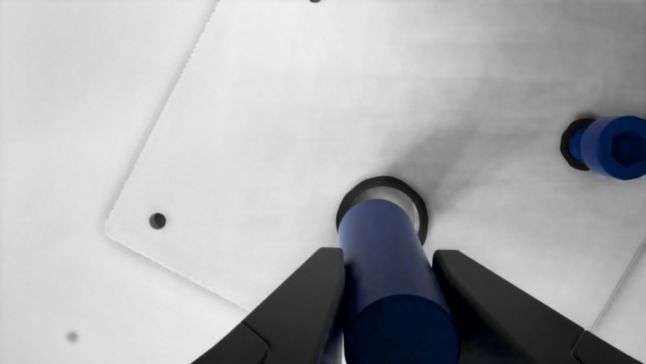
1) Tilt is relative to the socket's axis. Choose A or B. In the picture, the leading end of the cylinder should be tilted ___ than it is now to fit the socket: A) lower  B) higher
A

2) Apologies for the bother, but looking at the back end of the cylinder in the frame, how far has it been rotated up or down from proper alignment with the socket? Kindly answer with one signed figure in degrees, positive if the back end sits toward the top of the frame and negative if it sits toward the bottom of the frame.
-8°

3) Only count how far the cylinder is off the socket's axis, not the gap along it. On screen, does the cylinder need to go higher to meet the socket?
Yes

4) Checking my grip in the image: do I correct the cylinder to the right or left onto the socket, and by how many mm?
Right, 2 mm

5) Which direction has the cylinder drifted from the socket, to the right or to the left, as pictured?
It has drifted to the left.
